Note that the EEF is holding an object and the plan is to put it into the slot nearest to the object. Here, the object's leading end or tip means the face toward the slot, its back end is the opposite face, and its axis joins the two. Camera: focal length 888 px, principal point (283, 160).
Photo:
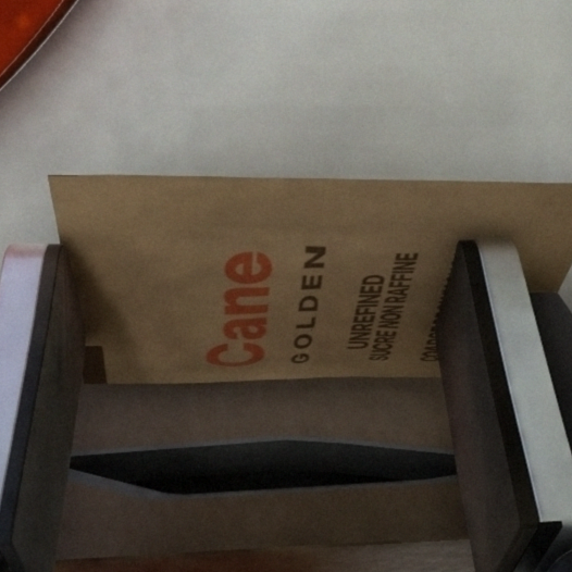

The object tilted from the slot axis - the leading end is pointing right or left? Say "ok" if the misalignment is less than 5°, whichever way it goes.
ok
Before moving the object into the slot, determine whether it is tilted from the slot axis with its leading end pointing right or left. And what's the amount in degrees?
Left, 1°
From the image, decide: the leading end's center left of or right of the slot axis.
Right
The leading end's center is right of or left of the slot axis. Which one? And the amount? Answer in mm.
Right, 1 mm
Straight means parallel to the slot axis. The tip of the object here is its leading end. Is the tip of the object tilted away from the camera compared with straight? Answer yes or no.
no
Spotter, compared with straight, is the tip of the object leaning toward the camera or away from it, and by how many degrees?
Toward the camera, 2°
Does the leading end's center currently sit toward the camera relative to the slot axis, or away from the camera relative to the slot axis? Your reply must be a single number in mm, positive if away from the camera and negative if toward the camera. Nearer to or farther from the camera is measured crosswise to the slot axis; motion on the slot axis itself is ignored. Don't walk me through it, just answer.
7
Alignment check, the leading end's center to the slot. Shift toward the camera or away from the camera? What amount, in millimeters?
Toward, 7 mm
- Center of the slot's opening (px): (290, 463)
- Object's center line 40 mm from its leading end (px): (333, 193)
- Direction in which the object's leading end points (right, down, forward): [-0.06, 0.71, 0.71]
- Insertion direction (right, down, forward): [-0.05, 0.68, 0.73]
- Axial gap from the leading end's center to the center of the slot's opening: 14 mm
